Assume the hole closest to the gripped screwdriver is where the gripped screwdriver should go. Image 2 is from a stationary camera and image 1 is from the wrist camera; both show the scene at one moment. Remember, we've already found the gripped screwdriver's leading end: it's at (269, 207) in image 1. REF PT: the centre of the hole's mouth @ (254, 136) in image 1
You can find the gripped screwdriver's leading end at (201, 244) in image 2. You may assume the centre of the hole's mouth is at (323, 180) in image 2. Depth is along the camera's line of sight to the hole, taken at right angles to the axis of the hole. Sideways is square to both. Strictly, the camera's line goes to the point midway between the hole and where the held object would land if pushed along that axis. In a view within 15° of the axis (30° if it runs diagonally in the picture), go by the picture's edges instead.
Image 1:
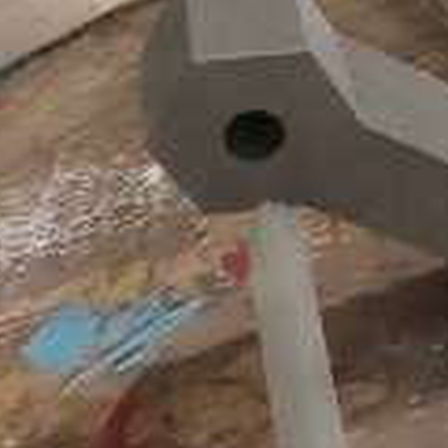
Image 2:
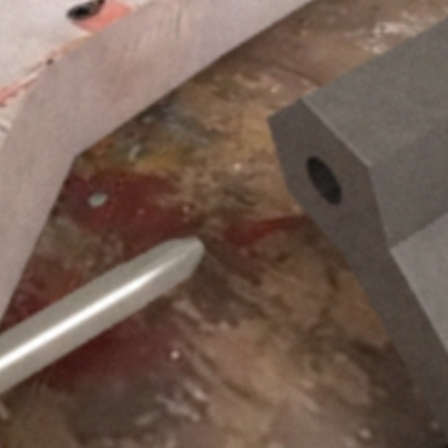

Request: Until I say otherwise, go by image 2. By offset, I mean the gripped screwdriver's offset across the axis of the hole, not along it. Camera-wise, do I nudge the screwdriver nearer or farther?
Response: farther
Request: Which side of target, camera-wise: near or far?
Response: Near.
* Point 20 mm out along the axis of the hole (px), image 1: (269, 223)
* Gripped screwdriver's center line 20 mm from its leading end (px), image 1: (288, 319)
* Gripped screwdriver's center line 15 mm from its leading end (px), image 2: (101, 303)
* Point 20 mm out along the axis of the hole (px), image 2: (206, 250)
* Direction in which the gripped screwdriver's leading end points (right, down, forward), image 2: [0.85, -0.42, 0.31]
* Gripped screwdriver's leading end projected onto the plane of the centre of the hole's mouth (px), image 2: (326, 170)
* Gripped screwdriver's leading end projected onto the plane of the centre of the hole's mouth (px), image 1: (253, 118)
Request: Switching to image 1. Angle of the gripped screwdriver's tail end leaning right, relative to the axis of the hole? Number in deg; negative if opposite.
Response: 0
